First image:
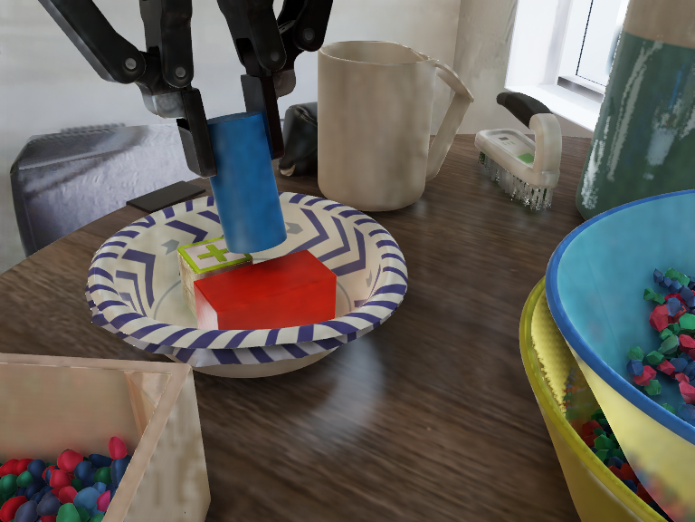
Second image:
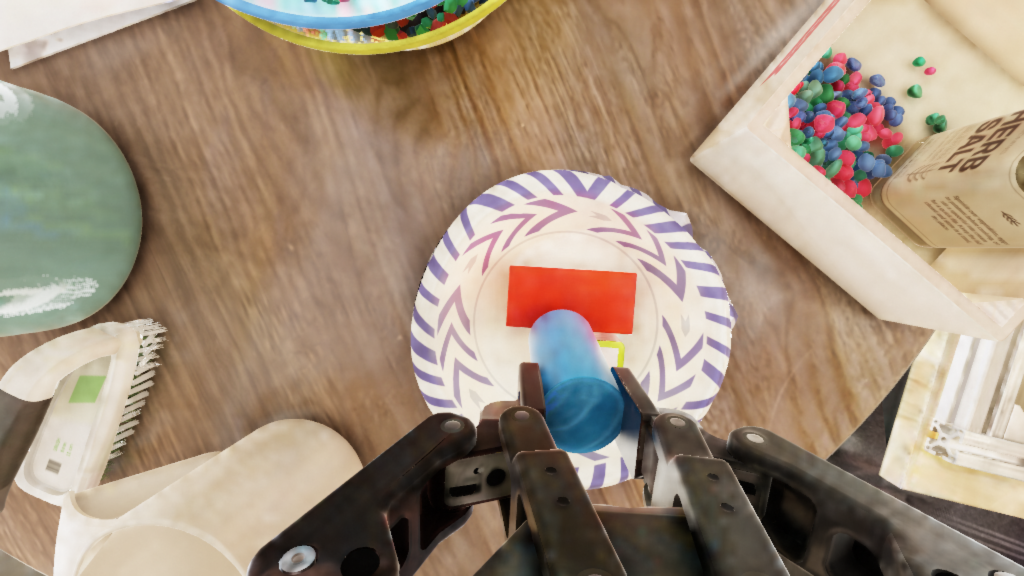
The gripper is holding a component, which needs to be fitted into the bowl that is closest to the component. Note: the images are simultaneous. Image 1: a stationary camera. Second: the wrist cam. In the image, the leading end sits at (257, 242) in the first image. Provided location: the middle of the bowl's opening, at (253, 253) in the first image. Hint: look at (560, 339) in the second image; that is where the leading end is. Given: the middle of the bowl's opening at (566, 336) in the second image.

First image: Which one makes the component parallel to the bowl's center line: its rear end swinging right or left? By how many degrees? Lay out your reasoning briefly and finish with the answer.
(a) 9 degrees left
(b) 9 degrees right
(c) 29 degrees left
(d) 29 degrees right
Leading end at (257, 242)
50 mm back along its center line: (233, 139)
If it were straight, that would be at (252, 142)
The difference has a component of 18.3 px left
At about 2.27 px/mm, that's 18.3 / 2.27 = 8.1 mm
Its rear end leans asin(8.1 / 50) = 9° that way, so its leading end points right
Answer: b
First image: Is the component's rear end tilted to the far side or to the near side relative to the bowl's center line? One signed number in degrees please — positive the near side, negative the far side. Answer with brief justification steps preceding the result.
If it were straight, the component would be seen about 61° from end-on
It's seen about 73° from end-on
Its rear end leans 73 - 61 = 12° to the far side, so its leading end points to the near side
Answer: -12
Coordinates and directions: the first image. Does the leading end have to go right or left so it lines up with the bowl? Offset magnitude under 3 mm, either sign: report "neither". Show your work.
Leading end at (257, 242), bowl at (253, 253)
Gap along the axis ≈ 4.7 mm
Pushed straight in, it lands at (257, 251)
Its miss has a component of 4.7 px right
Scale that way ≈ 2.09 px/mm
Offset = 4.7 / 2.09 = 2.2 mm
Answer: neither
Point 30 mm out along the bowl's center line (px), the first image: (249, 196)
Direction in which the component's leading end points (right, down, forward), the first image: [0.16, 0.92, 0.35]
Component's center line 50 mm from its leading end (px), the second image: (577, 400)
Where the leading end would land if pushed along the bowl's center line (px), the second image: (560, 337)
